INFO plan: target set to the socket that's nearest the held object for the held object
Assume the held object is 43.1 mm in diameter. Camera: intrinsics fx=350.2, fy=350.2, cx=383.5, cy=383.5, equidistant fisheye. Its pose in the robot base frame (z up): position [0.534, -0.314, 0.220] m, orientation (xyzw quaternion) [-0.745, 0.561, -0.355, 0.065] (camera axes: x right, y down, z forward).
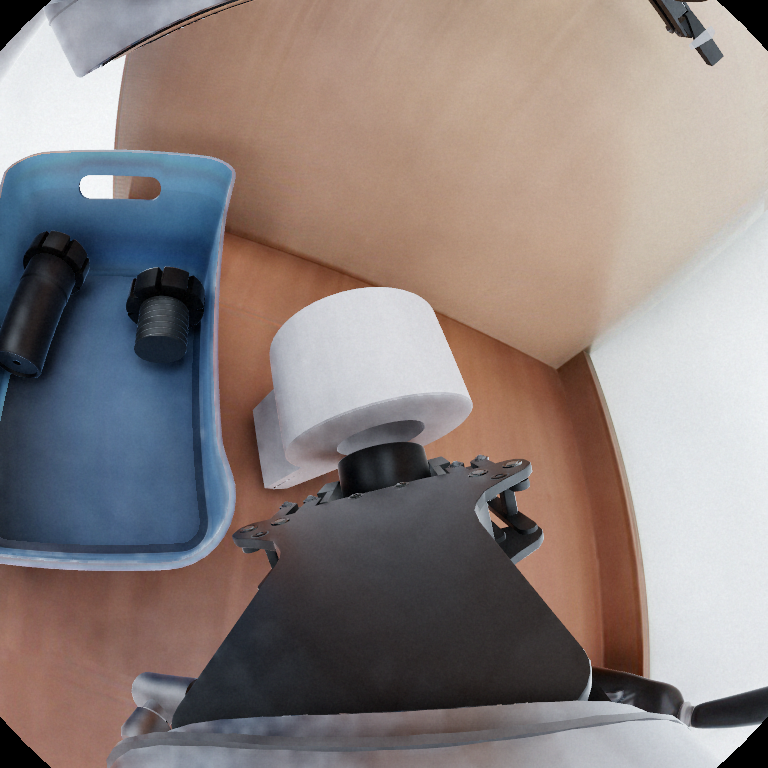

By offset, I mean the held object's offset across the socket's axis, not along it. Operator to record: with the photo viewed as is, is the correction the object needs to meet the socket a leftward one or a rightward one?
Rightward

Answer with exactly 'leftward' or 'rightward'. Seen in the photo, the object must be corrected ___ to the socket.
rightward

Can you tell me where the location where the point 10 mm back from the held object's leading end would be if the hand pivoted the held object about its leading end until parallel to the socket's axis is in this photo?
(386, 477)

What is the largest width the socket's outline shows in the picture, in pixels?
91

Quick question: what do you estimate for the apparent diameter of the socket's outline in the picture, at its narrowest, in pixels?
26

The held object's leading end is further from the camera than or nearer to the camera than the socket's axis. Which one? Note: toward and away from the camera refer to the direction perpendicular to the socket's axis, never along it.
further

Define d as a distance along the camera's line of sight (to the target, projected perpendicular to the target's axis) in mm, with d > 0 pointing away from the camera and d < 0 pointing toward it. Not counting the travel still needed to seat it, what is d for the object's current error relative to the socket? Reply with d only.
5.0

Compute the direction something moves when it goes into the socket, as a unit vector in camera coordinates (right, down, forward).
[-0.27, -0.87, 0.42]

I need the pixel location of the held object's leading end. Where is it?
(380, 458)

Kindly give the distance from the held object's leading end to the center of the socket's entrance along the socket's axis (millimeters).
7.8

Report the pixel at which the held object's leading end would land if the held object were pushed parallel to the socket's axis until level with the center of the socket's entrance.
(376, 443)

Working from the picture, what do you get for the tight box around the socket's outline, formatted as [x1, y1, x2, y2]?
[336, 420, 425, 455]

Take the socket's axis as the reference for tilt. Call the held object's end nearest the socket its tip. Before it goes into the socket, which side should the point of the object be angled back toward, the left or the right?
It should be angled back toward the left.

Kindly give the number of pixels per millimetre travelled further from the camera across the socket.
0.6

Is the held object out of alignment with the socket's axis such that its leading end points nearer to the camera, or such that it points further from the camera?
further

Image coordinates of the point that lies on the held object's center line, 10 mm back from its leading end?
(385, 477)

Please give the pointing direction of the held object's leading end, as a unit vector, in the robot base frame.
[0.94, 0.34, -0.02]

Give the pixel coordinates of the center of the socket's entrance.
(381, 439)

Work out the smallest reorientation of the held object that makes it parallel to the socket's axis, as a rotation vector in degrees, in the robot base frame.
[1, -1, 5]

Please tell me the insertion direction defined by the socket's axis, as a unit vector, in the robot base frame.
[0.90, 0.43, 0.00]

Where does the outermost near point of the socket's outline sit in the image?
(377, 425)
